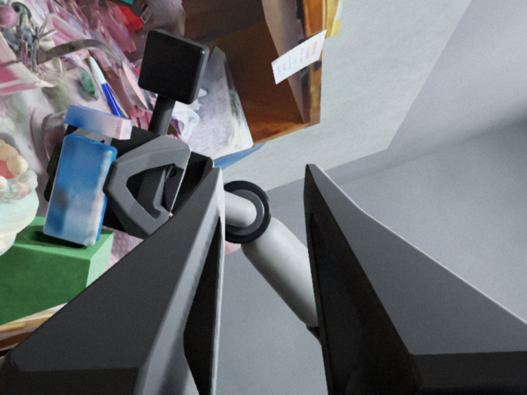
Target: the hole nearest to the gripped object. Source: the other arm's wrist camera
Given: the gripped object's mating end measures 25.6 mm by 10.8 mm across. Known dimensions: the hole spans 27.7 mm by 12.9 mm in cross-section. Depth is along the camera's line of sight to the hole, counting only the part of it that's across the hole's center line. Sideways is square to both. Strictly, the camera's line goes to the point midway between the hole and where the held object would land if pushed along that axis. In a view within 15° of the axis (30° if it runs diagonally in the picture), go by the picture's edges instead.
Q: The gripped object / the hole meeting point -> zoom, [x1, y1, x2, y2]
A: [0, 80, 210, 290]
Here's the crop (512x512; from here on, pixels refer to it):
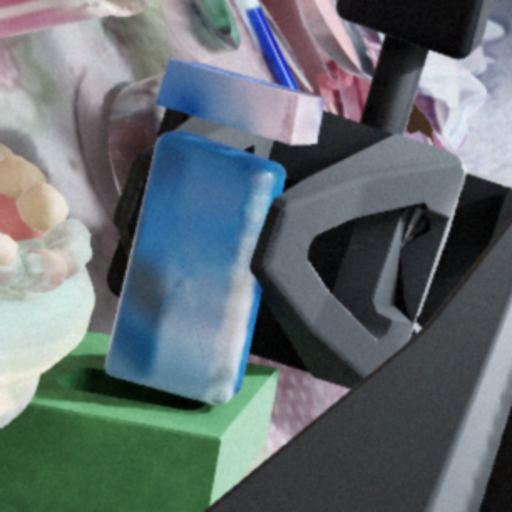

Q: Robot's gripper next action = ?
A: Roll the gripped object 7.7° anticlockwise, as seen from its tail end. Shift the gripped object 0.006 m to the left and 0.003 m further from the camera. Then guide it straight in.

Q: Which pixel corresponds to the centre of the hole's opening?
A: (137,388)

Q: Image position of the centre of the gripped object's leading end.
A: (171,388)

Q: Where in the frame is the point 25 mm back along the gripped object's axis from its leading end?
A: (193,272)

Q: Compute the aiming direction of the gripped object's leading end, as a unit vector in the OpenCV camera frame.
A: [-0.27, 0.94, 0.19]

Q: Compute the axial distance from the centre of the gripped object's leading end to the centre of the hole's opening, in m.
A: 0.002

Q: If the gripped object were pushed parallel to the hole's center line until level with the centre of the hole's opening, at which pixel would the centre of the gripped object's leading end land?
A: (170,397)

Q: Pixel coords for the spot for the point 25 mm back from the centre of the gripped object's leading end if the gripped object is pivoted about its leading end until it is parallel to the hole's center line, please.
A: (191,271)
